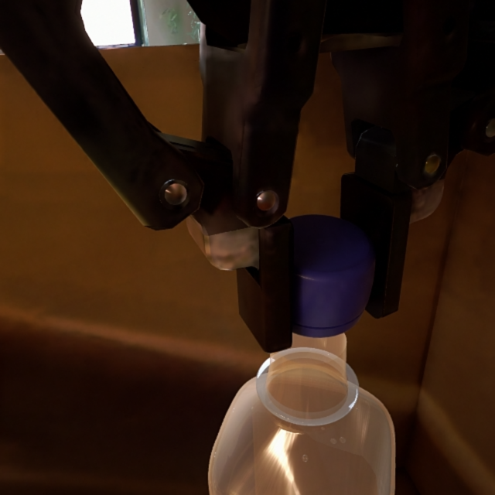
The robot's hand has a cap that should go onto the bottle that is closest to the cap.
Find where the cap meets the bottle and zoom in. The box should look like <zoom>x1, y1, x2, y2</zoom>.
<zoom>220, 230, 410, 420</zoom>
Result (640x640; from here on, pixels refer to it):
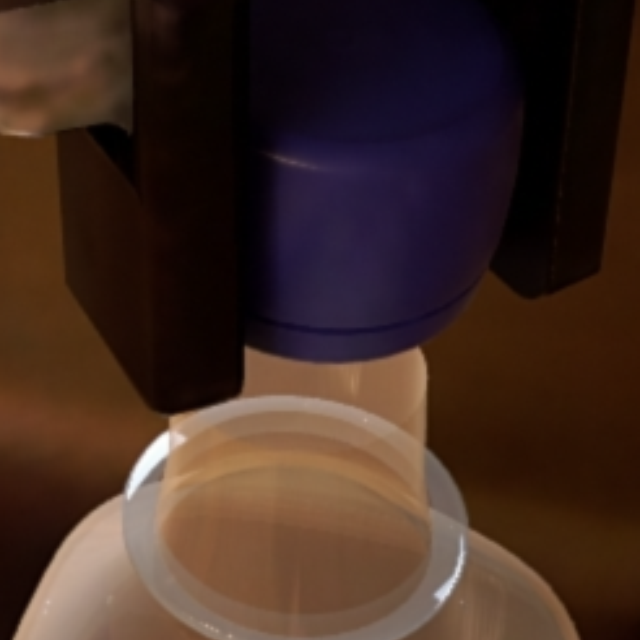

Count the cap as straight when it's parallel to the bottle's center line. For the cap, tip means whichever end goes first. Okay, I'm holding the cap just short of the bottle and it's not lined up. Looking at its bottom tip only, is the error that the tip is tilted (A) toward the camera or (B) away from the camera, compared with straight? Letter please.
B

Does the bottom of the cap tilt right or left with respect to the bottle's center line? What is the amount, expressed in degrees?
4° left

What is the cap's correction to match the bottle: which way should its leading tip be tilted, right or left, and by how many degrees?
Right, 4 degrees

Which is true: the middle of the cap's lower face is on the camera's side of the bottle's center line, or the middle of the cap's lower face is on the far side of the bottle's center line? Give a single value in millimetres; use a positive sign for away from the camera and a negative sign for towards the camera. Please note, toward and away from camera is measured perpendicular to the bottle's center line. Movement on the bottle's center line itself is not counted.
-0.3
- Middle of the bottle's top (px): [298, 363]
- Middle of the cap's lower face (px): [311, 240]
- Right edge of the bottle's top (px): [428, 372]
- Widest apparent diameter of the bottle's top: 256 px
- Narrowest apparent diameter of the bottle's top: 166 px
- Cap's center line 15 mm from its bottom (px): [329, 106]
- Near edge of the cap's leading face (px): [305, 369]
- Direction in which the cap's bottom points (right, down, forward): [-0.01, 0.79, 0.61]
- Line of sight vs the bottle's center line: 50°

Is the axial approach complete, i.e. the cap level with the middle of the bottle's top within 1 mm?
No
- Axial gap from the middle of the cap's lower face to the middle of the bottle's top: 13.9 mm
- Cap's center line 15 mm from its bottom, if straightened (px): [317, 89]
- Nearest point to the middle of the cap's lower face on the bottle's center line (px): [303, 238]
